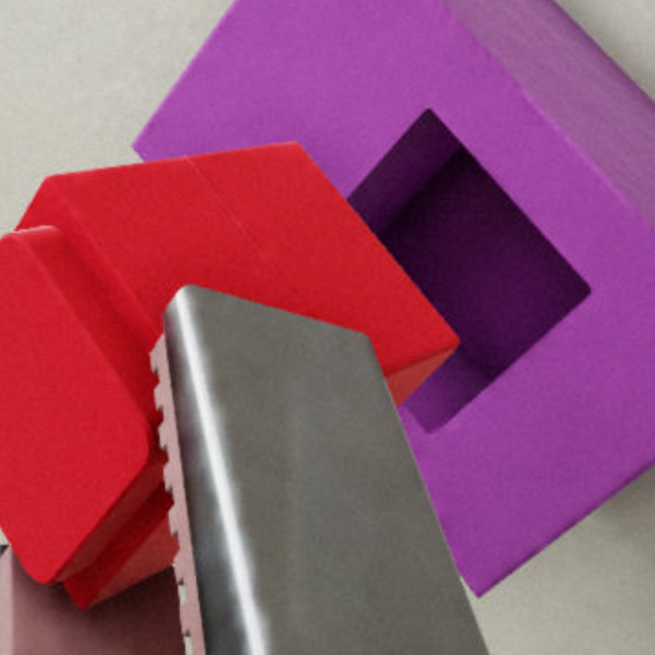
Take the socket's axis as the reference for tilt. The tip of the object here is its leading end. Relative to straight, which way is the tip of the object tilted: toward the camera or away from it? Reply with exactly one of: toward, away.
toward
